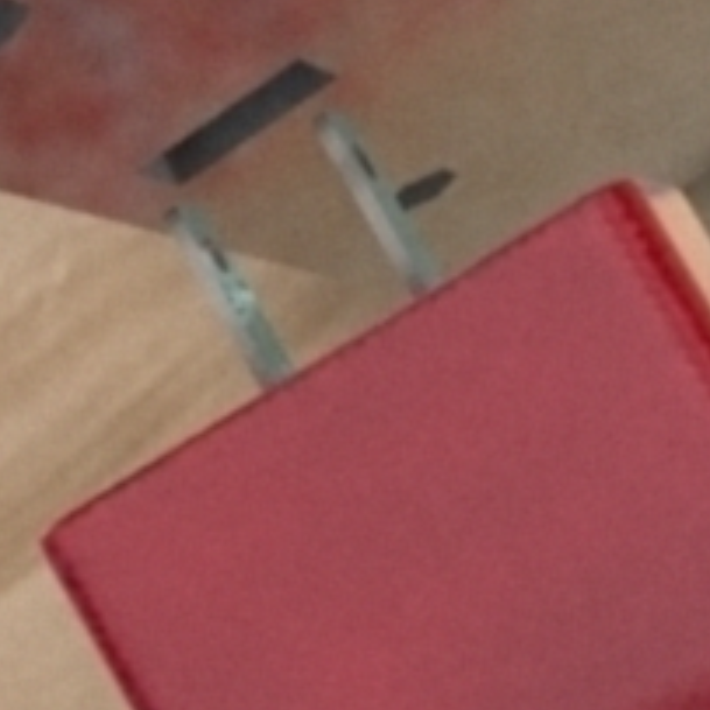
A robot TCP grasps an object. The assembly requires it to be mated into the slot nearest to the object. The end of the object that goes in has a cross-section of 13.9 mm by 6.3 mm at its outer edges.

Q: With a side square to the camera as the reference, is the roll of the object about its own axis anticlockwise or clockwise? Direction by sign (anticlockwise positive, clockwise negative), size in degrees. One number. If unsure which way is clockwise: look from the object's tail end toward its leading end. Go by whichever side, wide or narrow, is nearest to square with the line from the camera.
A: 14

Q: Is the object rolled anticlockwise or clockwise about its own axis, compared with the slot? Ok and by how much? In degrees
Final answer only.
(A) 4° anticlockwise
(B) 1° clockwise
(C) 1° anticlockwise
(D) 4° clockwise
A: D

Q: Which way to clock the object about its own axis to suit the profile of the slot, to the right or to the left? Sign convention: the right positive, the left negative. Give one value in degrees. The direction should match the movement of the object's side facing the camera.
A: -4

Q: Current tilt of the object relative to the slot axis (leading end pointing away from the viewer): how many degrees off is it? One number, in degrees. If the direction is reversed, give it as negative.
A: -10

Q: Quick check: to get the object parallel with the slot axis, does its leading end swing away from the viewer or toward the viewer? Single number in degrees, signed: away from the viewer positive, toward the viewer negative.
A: 10

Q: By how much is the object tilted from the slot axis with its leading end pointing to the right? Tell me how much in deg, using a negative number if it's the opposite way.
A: -2

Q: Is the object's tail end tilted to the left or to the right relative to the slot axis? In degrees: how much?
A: right, 2°

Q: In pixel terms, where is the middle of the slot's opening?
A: (237, 124)

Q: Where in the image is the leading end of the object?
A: (252, 161)

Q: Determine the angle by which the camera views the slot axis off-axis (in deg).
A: 69°

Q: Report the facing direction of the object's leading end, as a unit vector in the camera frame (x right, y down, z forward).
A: [-0.50, -0.86, 0.12]

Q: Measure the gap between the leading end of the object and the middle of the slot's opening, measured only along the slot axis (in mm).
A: 3 mm

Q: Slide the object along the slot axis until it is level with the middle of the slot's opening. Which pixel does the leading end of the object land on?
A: (233, 124)

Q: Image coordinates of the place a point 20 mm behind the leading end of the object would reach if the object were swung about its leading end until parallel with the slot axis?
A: (381, 402)

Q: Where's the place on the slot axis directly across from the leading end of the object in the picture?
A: (256, 161)
